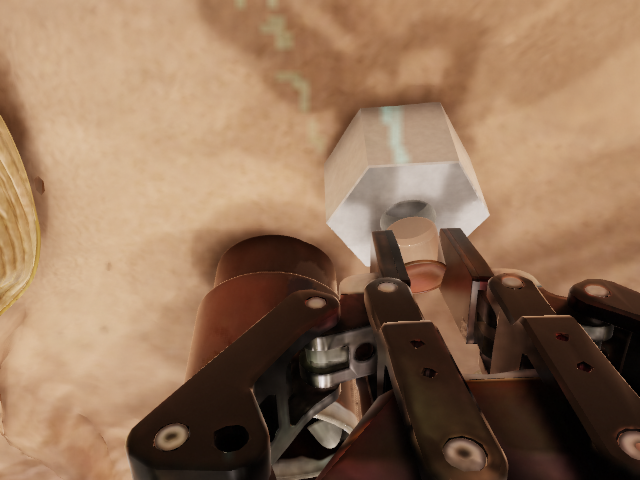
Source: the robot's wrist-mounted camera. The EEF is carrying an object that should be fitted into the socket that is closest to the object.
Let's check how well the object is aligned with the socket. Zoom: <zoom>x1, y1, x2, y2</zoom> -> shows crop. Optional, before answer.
<zoom>340, 180, 480, 320</zoom>
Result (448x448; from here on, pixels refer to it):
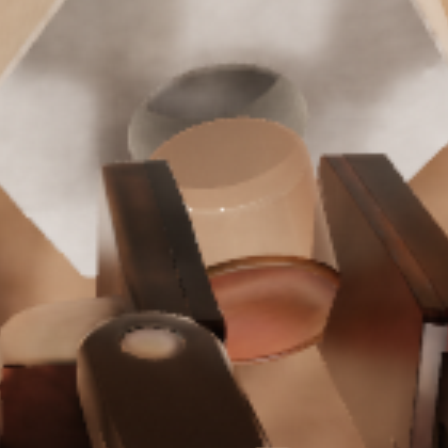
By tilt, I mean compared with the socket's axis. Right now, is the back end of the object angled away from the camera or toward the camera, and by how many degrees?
Away from the camera, 6.5 degrees
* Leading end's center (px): (224, 165)
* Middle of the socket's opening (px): (217, 128)
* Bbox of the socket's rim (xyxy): [127, 63, 307, 188]
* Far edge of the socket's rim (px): (228, 187)
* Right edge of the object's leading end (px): (308, 150)
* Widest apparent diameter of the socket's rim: 182 px
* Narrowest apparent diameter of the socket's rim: 121 px
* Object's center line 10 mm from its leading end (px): (238, 240)
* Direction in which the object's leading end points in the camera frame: [-0.04, -0.80, 0.59]
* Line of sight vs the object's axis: 54.0°
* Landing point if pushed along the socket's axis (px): (216, 128)
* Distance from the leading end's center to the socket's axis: 0.0 mm
